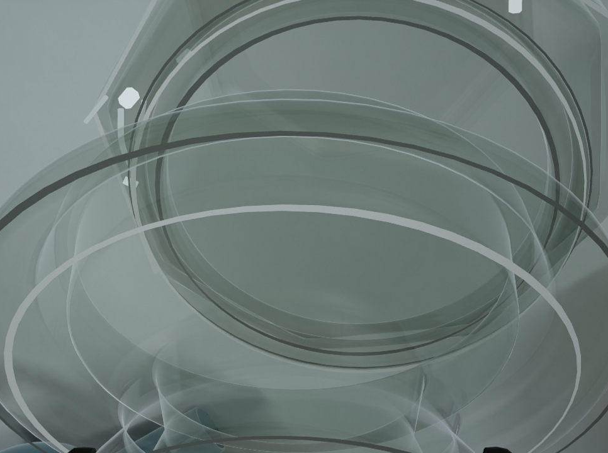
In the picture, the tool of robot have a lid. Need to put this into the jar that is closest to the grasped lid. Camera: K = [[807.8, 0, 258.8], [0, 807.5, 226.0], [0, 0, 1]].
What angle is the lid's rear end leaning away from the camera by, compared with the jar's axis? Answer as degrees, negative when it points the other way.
12
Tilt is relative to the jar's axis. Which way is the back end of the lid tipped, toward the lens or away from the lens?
Away from the lens
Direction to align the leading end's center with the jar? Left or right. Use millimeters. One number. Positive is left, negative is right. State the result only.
-10.5
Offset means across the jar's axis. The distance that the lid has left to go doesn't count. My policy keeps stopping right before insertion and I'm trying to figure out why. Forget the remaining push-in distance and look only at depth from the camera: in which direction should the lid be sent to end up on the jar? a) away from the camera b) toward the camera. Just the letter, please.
a
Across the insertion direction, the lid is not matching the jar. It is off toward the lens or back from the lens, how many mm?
Toward the lens, 10.5 mm.
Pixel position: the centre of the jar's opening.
(353, 210)
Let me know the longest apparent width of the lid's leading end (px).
473 px
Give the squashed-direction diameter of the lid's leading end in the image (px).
311 px
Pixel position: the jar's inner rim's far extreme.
(338, 355)
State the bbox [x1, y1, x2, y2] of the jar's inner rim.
[161, 21, 557, 353]
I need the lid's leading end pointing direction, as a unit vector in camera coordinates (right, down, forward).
[0.04, -0.73, 0.68]
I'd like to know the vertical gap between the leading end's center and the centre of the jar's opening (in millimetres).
35.9 mm
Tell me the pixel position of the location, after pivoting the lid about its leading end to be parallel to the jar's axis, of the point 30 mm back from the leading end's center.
(273, 407)
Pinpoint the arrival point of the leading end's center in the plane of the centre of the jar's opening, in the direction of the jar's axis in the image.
(305, 163)
